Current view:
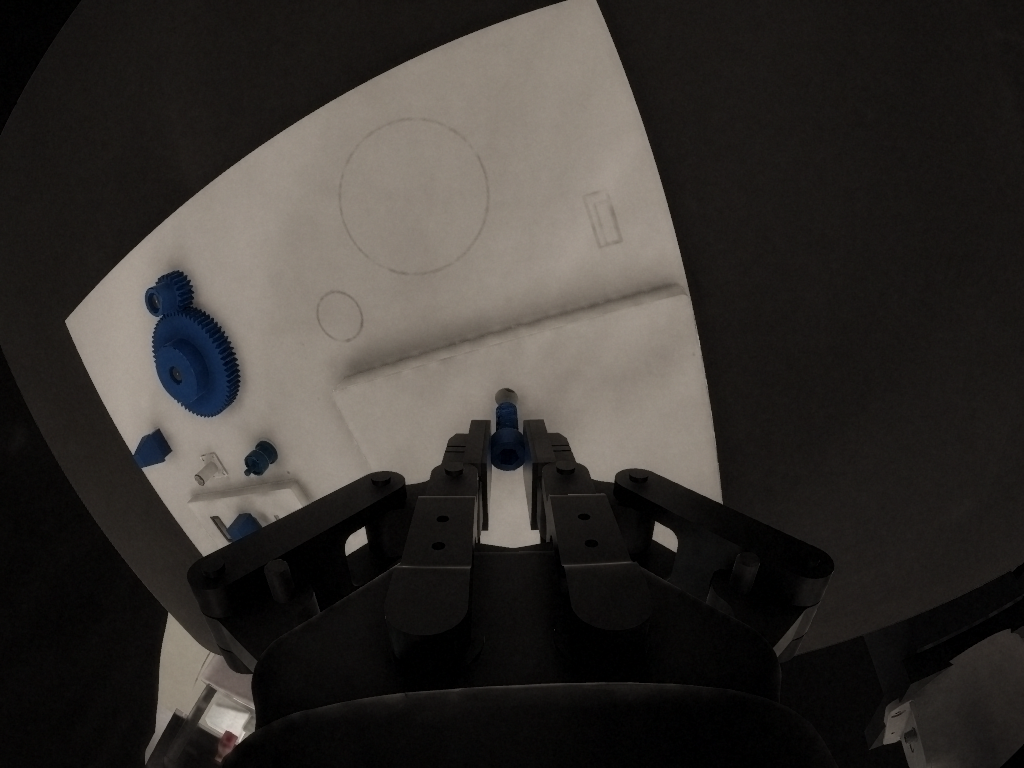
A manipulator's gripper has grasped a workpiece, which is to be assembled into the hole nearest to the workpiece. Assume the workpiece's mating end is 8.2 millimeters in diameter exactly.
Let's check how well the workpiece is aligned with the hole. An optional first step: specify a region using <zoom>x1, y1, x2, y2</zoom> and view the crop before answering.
<zoom>450, 360, 560, 470</zoom>
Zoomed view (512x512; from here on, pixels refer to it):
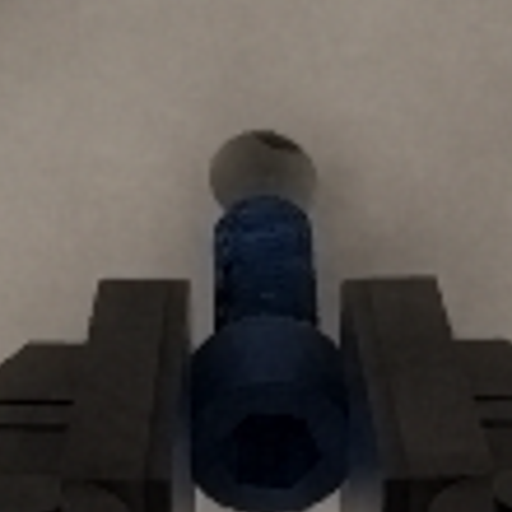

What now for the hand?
Tilt the workpiece's tail end 11 degrees to the left, pivoting on its leading end. Shift the workpiece 1.4 mm to the left and 3.2 mm toward the viewer. Then guide it straight in.

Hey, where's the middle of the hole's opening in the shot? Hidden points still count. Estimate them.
[263, 181]

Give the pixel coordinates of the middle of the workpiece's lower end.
[262, 233]

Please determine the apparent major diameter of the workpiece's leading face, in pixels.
99 px

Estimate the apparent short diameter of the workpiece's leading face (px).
81 px

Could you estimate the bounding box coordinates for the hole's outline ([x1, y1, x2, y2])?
[209, 133, 316, 228]

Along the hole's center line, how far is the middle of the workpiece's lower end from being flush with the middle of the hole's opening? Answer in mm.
2.8 mm

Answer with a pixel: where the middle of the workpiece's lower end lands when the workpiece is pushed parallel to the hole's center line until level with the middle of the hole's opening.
[268, 217]

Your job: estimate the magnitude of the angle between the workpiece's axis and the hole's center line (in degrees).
11 degrees
